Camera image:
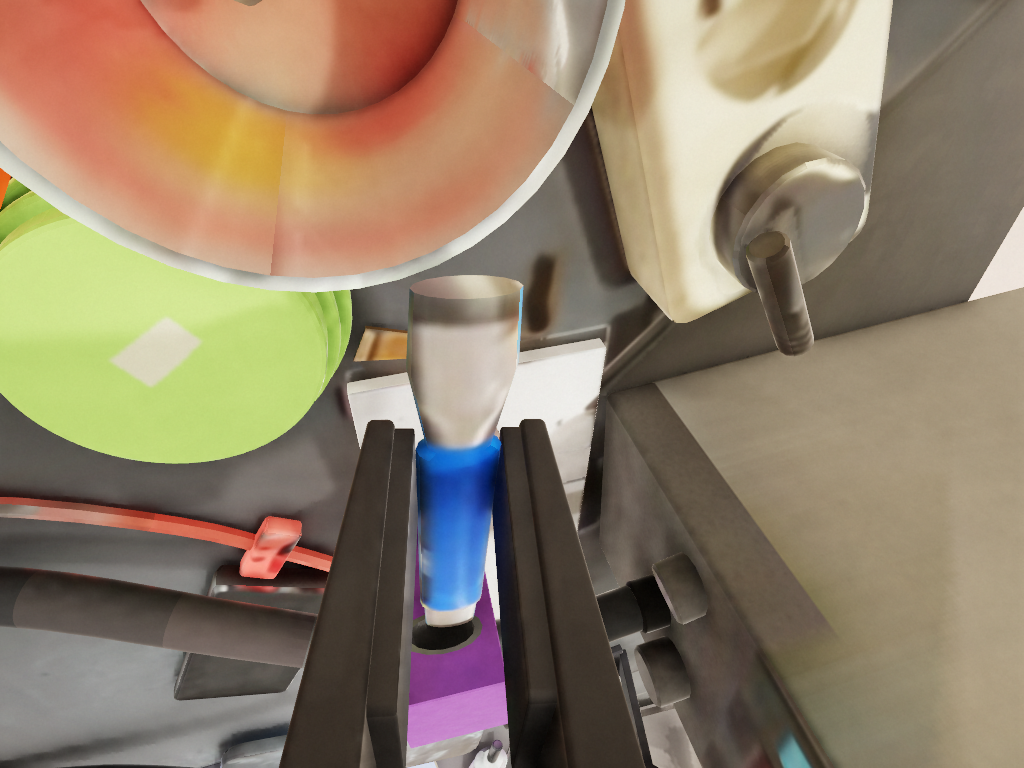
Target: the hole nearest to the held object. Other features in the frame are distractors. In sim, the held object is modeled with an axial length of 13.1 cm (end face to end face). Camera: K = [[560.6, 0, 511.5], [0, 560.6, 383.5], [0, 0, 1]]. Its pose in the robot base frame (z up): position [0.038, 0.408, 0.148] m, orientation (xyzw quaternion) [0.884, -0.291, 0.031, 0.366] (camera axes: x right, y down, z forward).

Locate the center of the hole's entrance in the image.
(441, 631)

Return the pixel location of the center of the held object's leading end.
(449, 619)

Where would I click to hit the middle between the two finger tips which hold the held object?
(456, 472)

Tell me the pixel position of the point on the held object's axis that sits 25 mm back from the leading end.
(451, 593)

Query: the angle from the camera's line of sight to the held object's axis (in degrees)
14

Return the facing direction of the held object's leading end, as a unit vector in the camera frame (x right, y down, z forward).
[-0.10, 0.60, 0.79]

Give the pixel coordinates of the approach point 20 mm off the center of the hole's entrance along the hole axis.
(432, 597)

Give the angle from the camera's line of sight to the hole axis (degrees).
26

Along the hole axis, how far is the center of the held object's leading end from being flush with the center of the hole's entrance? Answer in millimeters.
2 mm

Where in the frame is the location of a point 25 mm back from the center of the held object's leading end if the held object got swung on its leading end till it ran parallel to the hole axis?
(439, 573)

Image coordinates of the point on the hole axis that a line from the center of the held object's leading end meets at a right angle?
(440, 627)

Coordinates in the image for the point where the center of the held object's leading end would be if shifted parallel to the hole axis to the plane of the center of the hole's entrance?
(450, 622)

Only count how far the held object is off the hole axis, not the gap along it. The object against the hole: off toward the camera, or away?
away

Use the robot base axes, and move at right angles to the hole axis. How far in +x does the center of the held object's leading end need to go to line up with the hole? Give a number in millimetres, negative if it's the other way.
-3

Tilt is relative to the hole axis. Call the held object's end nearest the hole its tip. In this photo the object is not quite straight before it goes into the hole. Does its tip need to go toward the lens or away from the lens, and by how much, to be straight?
Toward the lens, 14°

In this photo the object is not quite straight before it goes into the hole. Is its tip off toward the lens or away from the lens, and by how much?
Away from the lens, 14°

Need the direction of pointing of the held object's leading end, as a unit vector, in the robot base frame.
[-0.53, -0.81, -0.23]

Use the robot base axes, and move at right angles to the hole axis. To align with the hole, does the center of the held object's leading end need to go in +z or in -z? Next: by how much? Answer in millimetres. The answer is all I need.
2 mm +z

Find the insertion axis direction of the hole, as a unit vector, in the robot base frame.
[-0.48, -0.88, 0.00]

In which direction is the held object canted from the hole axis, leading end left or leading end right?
left

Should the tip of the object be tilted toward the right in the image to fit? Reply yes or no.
yes

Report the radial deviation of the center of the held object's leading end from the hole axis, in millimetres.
4
